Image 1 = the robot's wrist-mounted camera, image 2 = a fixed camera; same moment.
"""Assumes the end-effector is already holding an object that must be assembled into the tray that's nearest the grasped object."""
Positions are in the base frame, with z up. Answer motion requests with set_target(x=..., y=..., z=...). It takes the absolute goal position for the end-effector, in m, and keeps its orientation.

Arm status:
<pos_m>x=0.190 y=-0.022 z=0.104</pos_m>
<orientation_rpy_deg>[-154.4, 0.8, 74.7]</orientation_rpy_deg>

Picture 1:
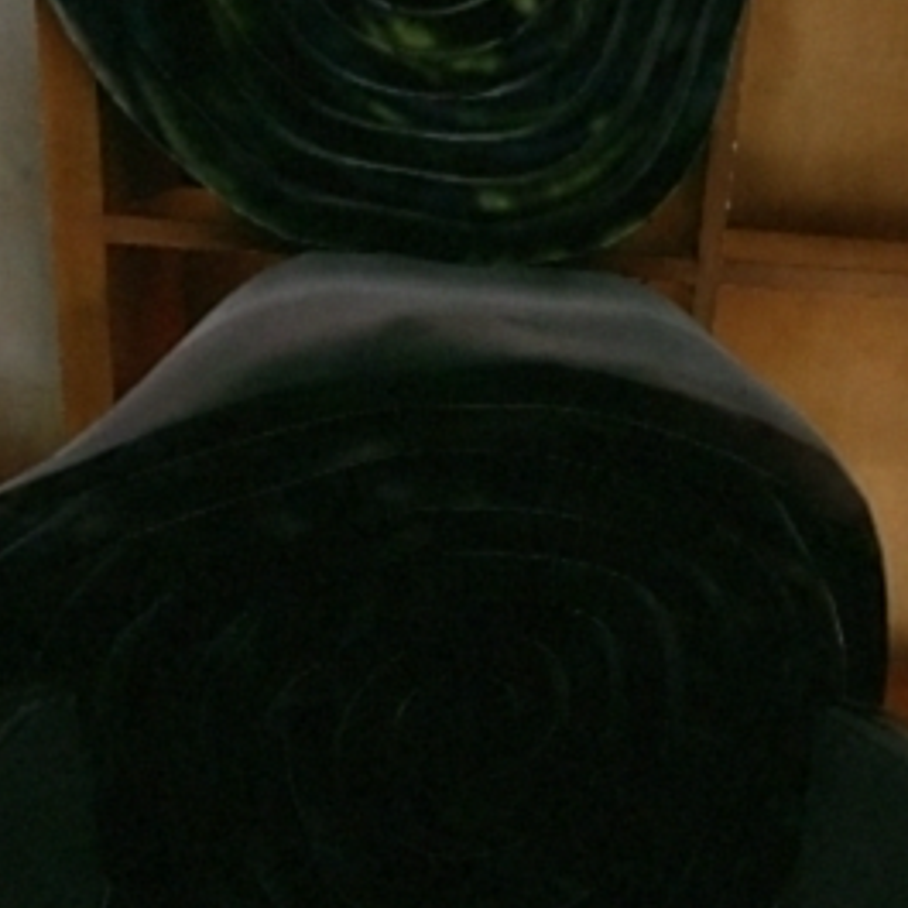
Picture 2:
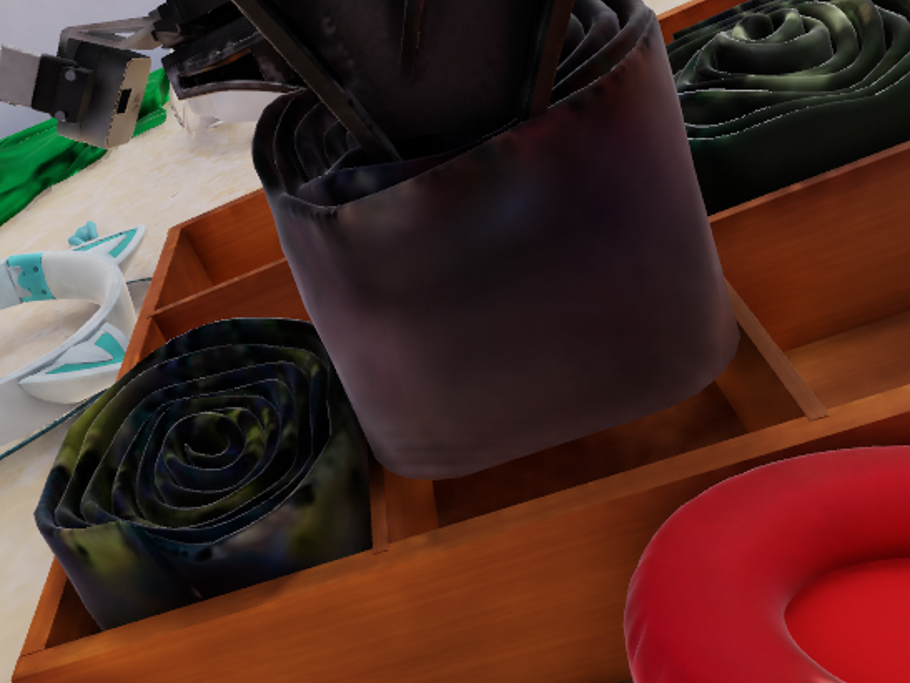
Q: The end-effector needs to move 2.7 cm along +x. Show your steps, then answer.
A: Now at x=0.190 y=-0.022 z=0.104
Move by x=0.027 y=0.000 z=0.000
x: 0.190 + 0.027 = 0.217
y: -0.022 + 0.000 = -0.022
z: 0.104 + 0.000 = 0.104
Answer: set_target(x=0.217, y=-0.022, z=0.104)
